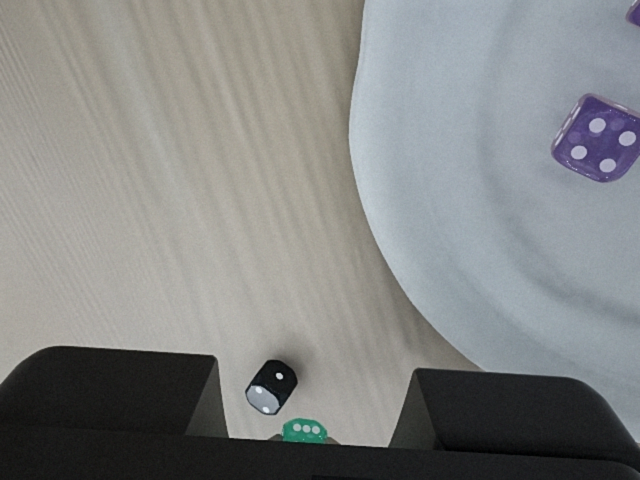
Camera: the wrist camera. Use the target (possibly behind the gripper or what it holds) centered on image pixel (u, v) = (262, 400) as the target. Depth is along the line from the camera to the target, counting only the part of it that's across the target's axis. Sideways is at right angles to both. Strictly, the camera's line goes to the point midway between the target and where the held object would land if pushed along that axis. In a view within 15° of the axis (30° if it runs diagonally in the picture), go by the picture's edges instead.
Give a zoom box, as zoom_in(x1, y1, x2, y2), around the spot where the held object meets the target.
zoom_in(190, 240, 430, 480)
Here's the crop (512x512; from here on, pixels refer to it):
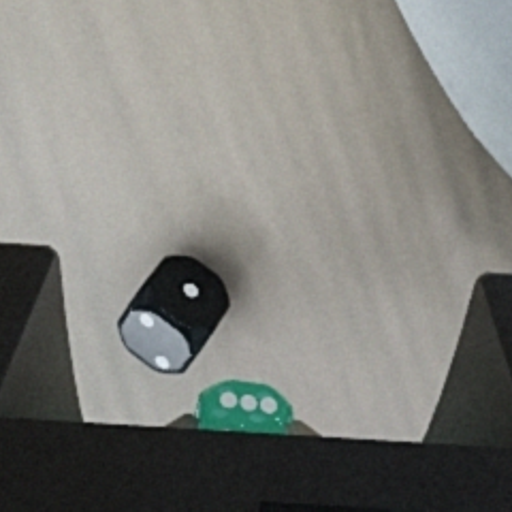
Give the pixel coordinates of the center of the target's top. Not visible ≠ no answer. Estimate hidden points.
(154, 341)
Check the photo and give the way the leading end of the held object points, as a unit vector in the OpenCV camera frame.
[0.03, -0.59, 0.81]
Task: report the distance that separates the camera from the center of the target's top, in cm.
17.5 cm
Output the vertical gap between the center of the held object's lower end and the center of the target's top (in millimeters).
4.4
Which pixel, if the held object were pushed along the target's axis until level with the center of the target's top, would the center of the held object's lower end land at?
(253, 383)
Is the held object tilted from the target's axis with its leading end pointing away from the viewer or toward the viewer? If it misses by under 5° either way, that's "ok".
ok
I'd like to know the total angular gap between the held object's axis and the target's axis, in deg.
23.6
